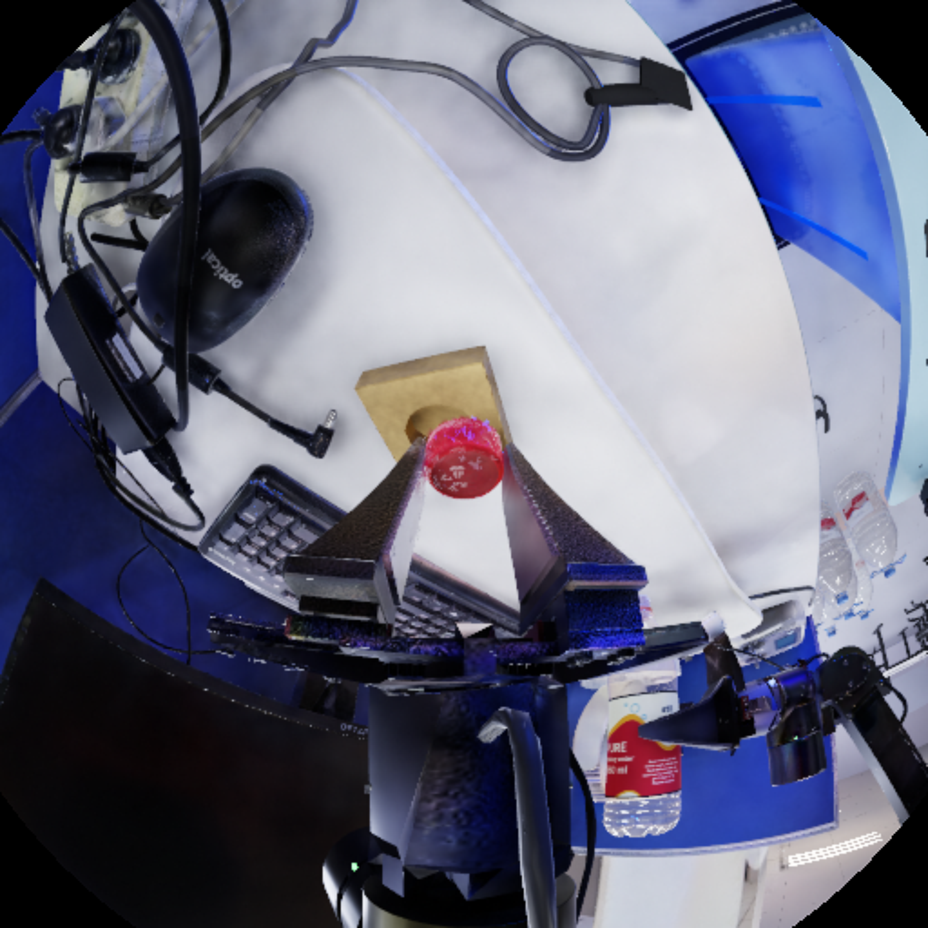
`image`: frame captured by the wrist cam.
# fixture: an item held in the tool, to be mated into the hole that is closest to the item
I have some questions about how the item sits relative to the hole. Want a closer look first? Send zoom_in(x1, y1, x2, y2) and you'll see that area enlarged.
zoom_in(360, 310, 620, 570)
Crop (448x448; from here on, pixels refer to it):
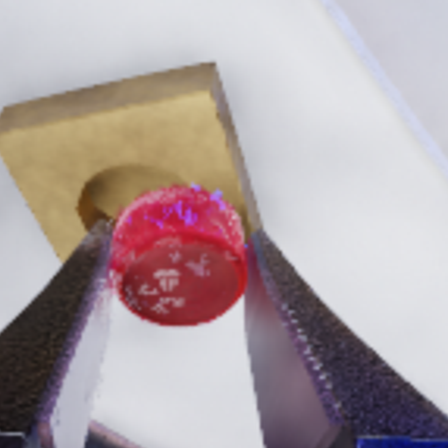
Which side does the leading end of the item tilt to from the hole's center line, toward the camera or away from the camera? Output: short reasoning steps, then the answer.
If it were straight, the item would be seen about 45° from end-on
It's seen about 41° from end-on
Its tail end leans 45 - 41 = 4° toward the camera, so its leading end points away from the camera
So: Away
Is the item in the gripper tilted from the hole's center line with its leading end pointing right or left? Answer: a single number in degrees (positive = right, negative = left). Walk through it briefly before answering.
Leading end at x=176, y=231
10 mm back along its center line: x=176, y=259
If it were straight, that would be at x=171, y=260
The difference has a component of 5.1 px right
At about 4.24 px/mm, that's 5.1 / 4.24 = 1.2 mm
Its tail end leans asin(1.2 / 10) = 7° that way, so its leading end points left
So: -7
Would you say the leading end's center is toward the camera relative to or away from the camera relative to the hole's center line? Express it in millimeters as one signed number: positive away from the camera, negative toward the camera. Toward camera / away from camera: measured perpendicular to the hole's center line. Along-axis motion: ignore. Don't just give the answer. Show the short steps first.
Leading end at x=176, y=231, hole at x=139, y=213
Gap along the axis ≈ 17.5 mm
Pushed straight in, it lands at x=183, y=185
Its miss has a component of 35.6 px toward the camera
Scale that way ≈ 2.72 px/mm
Offset = 35.6 / 2.72 = 13.1 mm
So: -13.1
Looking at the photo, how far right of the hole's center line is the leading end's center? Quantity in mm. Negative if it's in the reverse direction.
+10.2
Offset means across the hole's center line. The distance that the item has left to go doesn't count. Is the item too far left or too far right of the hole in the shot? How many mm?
Right, 10.2 mm
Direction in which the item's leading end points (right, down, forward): [-0.02, -0.69, 0.72]
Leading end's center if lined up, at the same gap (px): x=129, y=258
